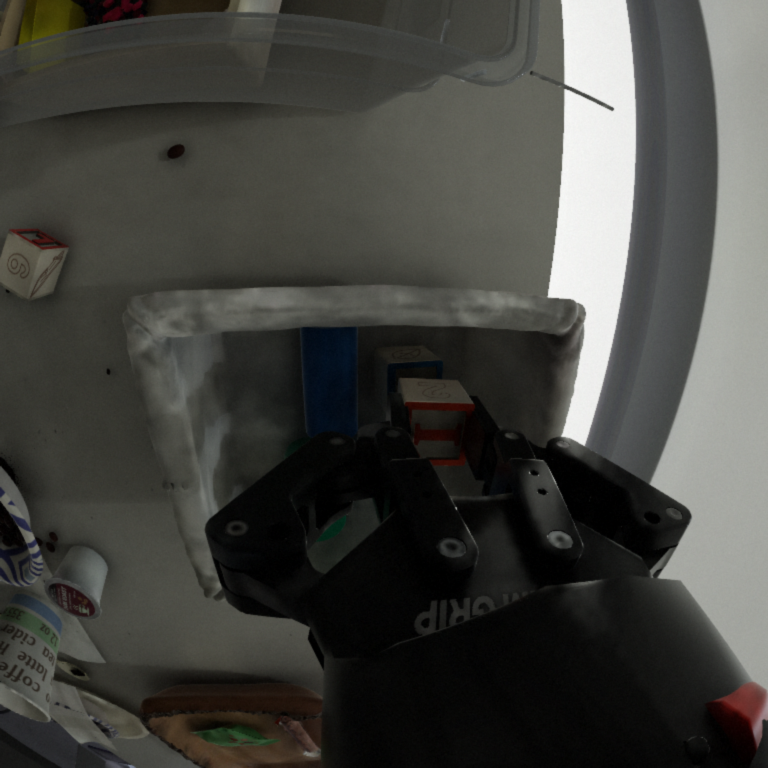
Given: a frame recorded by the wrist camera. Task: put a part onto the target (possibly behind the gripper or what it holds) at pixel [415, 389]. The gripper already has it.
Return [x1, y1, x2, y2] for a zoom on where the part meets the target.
[330, 330, 470, 470]
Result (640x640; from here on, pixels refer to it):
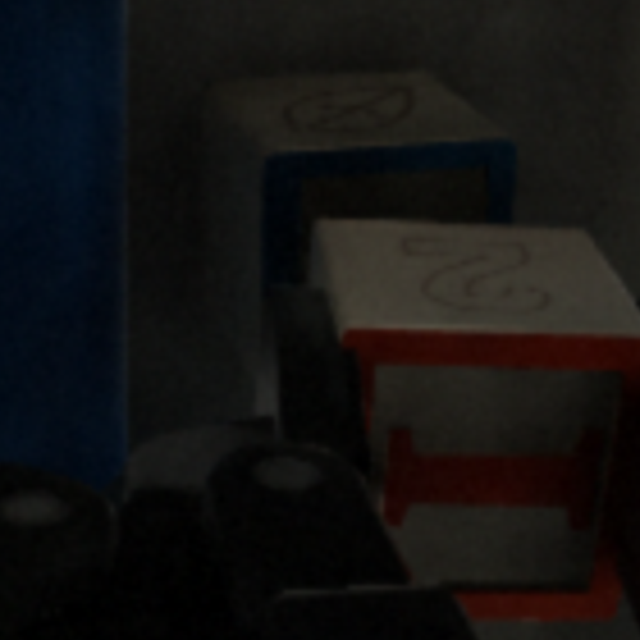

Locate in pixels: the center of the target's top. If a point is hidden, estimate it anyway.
(389, 270)

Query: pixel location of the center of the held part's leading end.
(438, 354)

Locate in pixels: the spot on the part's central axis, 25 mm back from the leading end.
(477, 462)

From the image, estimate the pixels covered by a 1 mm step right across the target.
8.5

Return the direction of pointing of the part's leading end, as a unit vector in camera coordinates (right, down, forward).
[-0.04, -0.35, 0.94]

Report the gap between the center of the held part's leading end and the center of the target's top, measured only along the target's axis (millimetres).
14 mm

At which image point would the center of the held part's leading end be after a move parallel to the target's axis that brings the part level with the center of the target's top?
(396, 304)

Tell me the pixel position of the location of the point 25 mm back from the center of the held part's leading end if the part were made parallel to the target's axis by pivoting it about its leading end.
(529, 462)

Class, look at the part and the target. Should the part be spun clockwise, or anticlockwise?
anticlockwise

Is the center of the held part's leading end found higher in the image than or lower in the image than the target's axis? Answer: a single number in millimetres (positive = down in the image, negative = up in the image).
4

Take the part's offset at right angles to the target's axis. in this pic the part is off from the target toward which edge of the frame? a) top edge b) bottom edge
b

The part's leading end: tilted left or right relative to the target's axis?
right

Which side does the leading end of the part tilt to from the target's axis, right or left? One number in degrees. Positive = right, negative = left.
12

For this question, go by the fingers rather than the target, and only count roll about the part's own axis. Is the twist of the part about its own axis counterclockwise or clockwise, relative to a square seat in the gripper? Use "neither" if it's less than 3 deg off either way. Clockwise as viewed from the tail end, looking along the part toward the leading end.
neither
